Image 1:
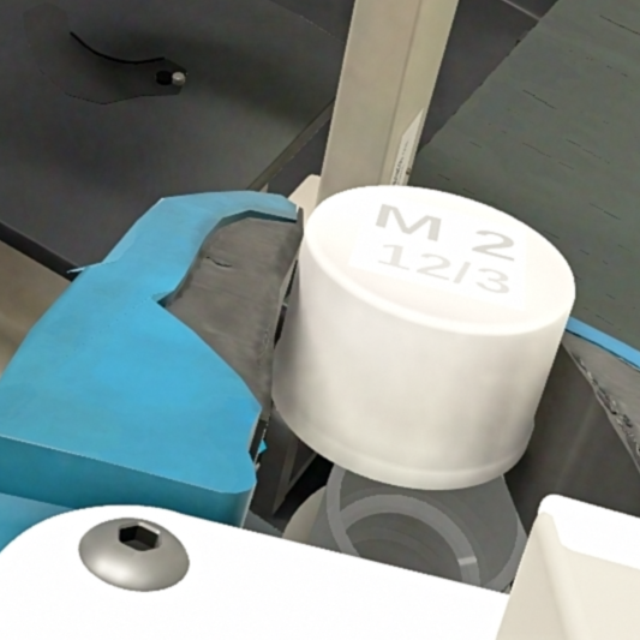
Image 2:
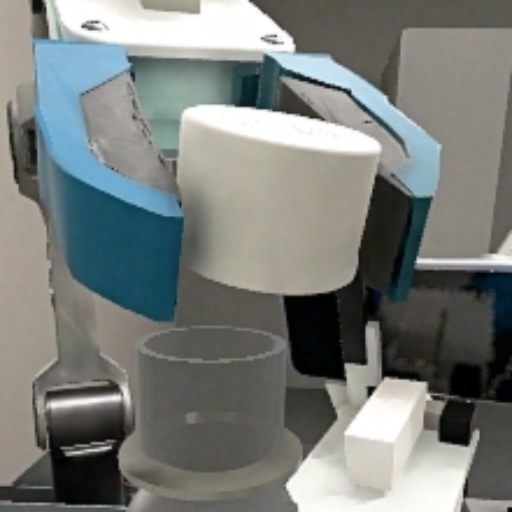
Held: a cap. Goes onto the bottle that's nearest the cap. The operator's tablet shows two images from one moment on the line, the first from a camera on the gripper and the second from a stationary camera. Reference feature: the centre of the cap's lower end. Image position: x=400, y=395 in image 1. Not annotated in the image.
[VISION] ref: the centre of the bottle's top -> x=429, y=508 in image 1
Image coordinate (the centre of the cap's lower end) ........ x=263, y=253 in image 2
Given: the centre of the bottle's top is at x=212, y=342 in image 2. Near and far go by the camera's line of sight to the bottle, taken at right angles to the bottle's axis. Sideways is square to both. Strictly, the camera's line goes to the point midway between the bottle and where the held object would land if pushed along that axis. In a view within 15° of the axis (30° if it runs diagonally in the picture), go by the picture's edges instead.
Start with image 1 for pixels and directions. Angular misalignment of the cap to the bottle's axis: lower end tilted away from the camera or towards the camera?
towards

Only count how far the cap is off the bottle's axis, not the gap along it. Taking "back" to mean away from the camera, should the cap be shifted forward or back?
forward

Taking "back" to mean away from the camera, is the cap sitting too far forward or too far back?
too far back

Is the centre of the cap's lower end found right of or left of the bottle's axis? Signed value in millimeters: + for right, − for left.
-11

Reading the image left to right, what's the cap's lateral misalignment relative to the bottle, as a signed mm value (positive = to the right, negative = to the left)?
-11 mm

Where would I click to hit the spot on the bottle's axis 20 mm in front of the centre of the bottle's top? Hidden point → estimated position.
x=460, y=444

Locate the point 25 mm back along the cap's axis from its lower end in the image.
x=439, y=259

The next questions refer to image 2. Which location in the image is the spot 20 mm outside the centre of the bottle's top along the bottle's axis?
x=211, y=255

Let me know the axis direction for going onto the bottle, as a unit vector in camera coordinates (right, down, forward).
[-0.03, 0.97, 0.25]

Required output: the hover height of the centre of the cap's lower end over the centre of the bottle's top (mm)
21 mm

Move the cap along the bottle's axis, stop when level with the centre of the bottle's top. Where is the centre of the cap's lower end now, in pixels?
x=262, y=344

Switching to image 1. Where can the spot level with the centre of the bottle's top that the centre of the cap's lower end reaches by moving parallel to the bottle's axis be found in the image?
x=373, y=464

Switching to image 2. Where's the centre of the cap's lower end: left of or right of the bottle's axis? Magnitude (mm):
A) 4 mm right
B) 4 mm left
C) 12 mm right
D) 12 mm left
C

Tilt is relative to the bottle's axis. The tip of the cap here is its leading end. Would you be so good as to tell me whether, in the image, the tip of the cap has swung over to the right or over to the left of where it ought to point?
It has swung 6° over to the left.

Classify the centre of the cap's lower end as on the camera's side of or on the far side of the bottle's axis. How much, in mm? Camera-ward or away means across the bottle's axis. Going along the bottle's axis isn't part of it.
camera's side, 2 mm

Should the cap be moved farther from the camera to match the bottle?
Yes
